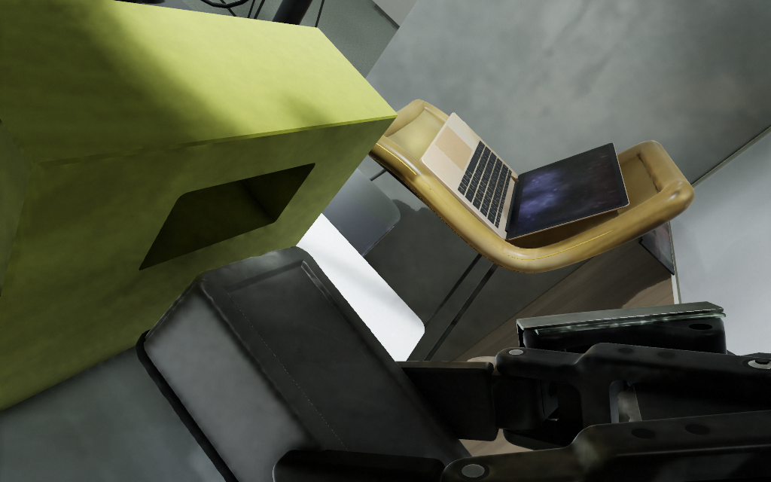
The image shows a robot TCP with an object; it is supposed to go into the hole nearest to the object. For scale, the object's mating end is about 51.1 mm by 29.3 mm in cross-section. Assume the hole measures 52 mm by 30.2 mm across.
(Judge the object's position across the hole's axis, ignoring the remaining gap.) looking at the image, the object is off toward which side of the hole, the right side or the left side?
the left side
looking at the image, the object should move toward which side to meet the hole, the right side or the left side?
the right side
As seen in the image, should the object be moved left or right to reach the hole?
Right
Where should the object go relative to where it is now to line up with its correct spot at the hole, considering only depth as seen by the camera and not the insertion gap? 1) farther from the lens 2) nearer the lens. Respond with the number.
2
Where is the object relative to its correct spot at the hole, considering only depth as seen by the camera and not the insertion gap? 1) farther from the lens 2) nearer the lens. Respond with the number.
1
